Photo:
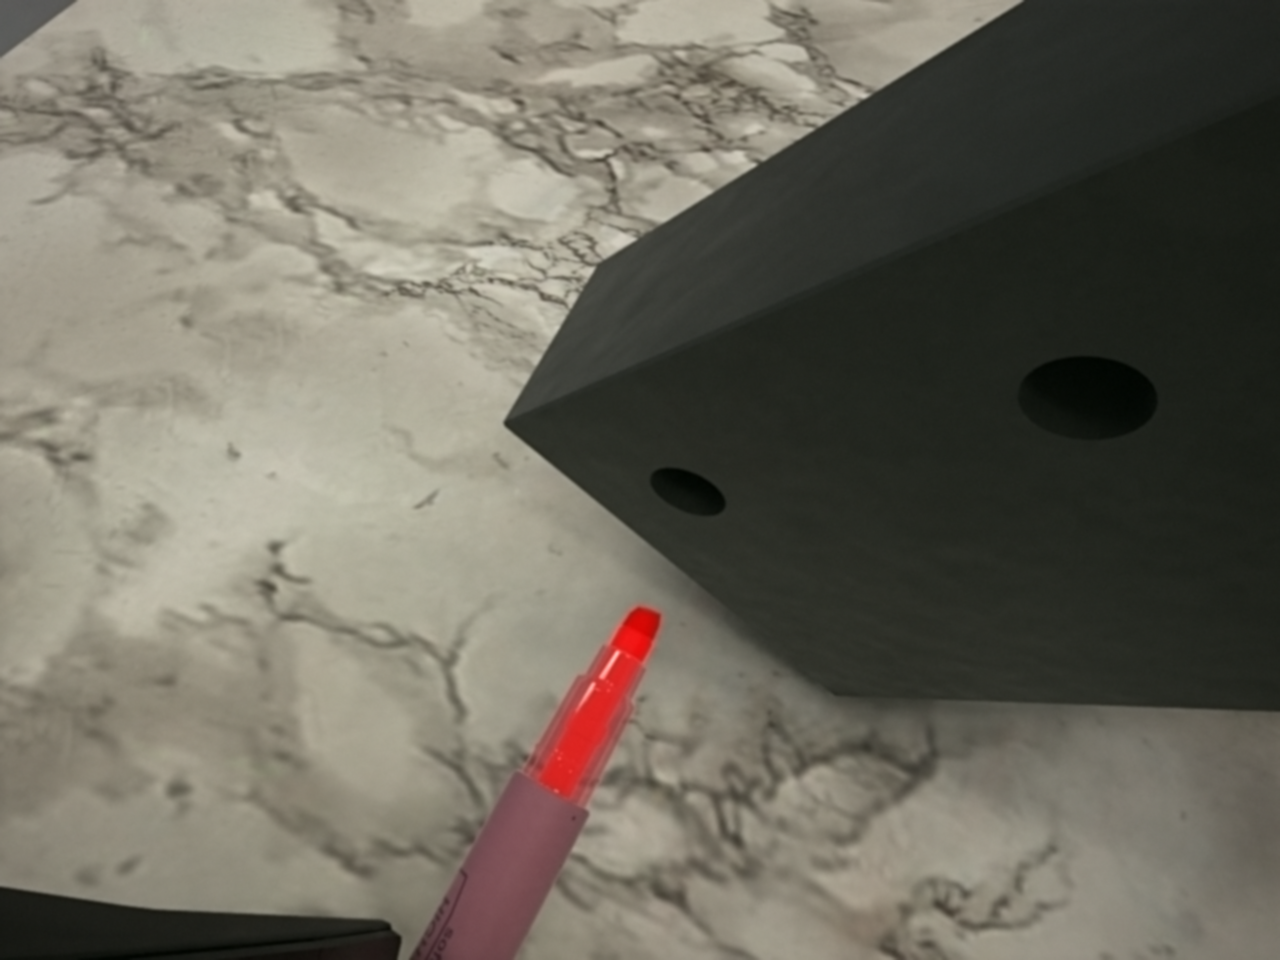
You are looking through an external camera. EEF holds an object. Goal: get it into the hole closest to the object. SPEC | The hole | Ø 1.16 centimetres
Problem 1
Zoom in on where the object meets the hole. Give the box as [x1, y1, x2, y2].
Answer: [280, 400, 820, 940]
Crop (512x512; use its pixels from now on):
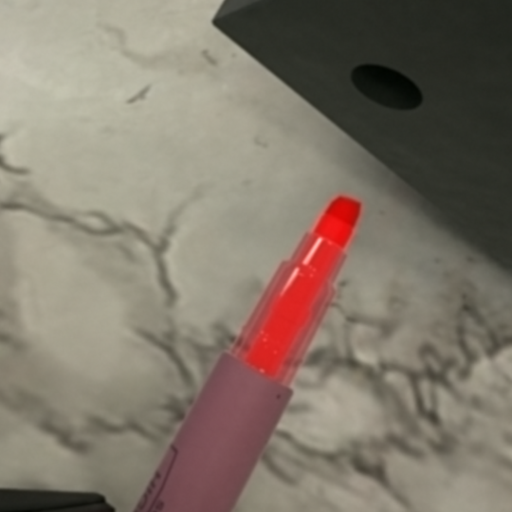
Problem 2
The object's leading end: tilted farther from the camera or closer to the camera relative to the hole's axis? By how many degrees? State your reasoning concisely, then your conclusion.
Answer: If it were straight, the object would be seen about 69° from end-on
It's seen about 79° from end-on
Its rear end leans 79 - 69 = 10° farther from the camera, so its leading end points closer to the camera
So: closer, 10°
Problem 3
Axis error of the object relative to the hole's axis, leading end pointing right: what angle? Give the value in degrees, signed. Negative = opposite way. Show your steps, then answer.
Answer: Leading end at [353, 195]
30 mm back along its center line: [243, 399]
If it were straight, that would be at [262, 407]
The difference has a component of 20.4 px left
At about 8.01 px/mm, that's 20.4 / 8.01 = 2.5 mm
Its rear end leans asin(2.5 / 30) = 5° that way, so its leading end points right
So: 5
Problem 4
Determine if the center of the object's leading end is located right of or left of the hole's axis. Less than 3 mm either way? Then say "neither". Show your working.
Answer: Leading end at [353, 195], hole at [386, 87]
Gap along the axis ≈ 18.1 mm
Pushed straight in, it lands at [397, 91]
Its miss has a component of 11.8 px right
Scale that way ≈ 6.65 px/mm
Offset = 11.8 / 6.65 = 1.8 mm
So: neither
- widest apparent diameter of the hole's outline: 77 px
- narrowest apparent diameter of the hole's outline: 37 px
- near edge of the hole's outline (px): [393, 69]
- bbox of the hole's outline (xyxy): [350, 64, 422, 110]
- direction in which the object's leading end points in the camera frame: [0.47, -0.83, 0.31]
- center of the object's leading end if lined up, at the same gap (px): [341, 190]
